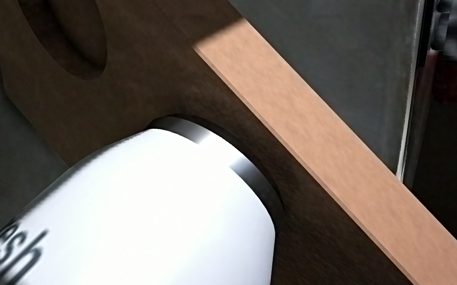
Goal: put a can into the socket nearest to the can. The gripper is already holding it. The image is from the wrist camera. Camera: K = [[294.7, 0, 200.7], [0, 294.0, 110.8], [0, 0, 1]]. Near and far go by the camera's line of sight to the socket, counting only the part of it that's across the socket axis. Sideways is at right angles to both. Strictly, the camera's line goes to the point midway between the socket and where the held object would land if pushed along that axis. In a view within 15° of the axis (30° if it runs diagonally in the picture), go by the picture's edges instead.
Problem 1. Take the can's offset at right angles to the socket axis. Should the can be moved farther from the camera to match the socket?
Yes

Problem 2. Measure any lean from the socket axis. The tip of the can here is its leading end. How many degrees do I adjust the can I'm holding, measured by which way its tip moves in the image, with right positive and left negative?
3.6°

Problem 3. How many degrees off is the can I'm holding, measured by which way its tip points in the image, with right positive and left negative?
-3.6°

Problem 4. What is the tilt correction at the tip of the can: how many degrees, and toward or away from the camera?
7.3° away from the camera
